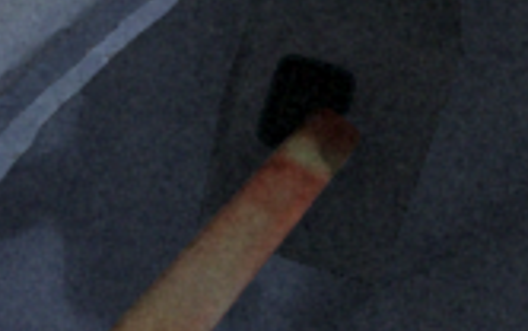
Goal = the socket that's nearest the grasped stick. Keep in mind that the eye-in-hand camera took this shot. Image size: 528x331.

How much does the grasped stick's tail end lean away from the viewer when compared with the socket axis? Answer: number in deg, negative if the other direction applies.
-5

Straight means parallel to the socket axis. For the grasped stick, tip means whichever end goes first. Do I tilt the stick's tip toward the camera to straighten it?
Yes.

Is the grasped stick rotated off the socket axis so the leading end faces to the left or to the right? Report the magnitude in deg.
Right, 12 deg

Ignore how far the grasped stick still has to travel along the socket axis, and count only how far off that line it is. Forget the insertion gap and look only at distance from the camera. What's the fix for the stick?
Move it toward the camera.

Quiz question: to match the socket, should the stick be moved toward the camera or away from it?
Toward it

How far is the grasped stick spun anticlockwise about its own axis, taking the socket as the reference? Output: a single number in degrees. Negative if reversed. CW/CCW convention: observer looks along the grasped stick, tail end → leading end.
-16

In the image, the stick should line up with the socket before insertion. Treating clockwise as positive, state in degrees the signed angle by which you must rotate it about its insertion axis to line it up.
-16°
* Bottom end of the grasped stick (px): (332, 131)
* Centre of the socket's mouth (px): (305, 108)
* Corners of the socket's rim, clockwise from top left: (284, 55), (355, 77), (326, 159), (256, 138)
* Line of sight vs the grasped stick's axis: 22 deg
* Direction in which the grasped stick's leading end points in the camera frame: [0.45, -0.22, 0.86]
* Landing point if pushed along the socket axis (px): (333, 121)
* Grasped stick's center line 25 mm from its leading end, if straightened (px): (325, 219)
